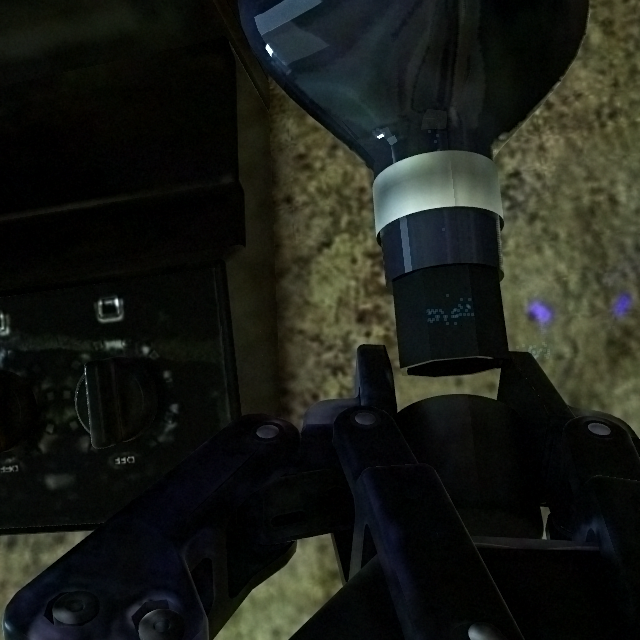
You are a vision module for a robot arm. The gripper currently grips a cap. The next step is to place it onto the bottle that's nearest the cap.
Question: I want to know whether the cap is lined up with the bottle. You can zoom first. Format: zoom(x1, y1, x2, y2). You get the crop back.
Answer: zoom(300, 310, 570, 580)
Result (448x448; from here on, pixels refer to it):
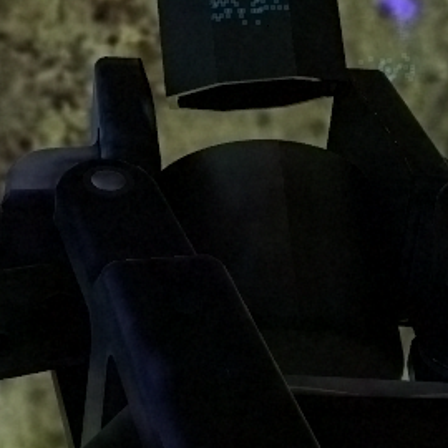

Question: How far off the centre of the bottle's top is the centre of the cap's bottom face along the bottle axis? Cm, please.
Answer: 1.6 cm

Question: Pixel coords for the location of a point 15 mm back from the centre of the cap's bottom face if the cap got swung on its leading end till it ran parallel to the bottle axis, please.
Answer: x=266, y=317

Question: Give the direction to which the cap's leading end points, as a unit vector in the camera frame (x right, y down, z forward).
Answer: [0.05, -0.73, 0.68]

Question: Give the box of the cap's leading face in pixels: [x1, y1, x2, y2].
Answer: [140, 137, 373, 266]

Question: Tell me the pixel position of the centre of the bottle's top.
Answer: x=254, y=96

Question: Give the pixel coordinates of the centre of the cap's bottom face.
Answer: x=254, y=206

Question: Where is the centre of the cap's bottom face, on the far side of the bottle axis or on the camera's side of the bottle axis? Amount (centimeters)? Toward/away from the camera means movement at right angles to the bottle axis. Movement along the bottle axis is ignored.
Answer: 0.0 cm

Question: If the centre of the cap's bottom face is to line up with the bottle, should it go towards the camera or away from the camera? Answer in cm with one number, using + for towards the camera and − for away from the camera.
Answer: 0.0

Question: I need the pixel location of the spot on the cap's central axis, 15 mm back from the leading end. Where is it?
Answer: x=264, y=304

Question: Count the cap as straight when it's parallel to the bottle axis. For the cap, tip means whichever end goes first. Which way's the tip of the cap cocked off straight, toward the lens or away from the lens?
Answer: Away

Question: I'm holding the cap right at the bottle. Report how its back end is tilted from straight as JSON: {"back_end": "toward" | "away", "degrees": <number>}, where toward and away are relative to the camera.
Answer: {"back_end": "toward", "degrees": 29}

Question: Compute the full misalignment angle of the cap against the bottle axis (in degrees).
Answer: 29
